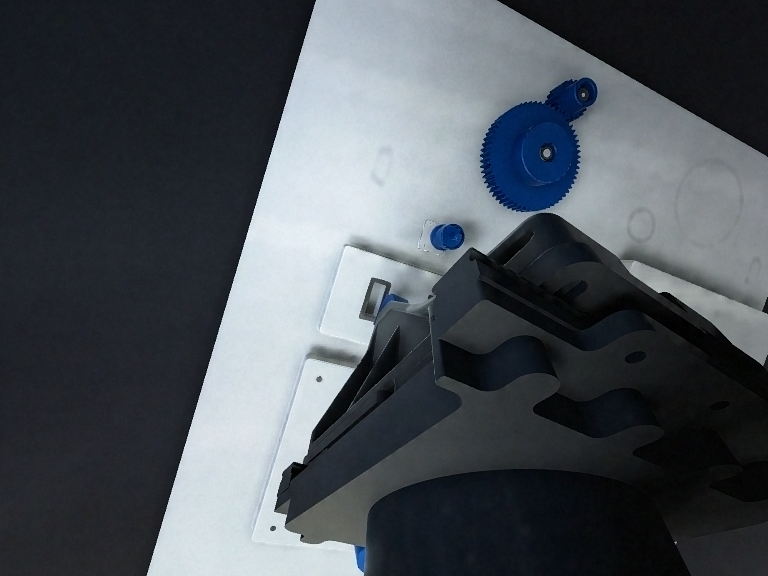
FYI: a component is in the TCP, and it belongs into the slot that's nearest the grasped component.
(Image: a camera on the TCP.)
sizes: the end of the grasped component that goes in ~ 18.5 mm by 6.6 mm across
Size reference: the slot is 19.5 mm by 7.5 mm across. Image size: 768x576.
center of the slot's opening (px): [375, 300]
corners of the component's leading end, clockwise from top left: [386, 293], [397, 298], [383, 328], [372, 324]
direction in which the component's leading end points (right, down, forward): [-0.29, -0.14, 0.95]
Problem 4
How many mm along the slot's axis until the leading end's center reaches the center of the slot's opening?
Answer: Can't tell exactly from nearly end-on: probably 0 to 18 mm. A look from the side would help.
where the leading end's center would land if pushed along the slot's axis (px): [383, 309]
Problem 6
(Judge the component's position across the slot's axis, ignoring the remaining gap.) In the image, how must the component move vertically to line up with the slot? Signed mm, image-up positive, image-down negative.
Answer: +5.3 mm
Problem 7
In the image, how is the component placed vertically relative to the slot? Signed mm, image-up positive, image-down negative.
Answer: -5.3 mm
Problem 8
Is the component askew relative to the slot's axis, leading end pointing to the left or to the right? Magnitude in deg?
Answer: Hard to tell from this view: somewhere between 9° left and 20° right. I'd look again from closer, or from another side.
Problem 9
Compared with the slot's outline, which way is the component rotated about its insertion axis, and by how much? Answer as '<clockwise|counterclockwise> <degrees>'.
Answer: clockwise 7
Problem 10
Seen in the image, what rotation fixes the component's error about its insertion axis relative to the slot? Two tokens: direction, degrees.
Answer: anticlockwise 7
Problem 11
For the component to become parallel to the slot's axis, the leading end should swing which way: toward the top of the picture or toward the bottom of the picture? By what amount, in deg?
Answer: Unclear from this view: somewhere between 3° up and 26° down. I'd look again from closer, or from another side.
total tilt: 4°
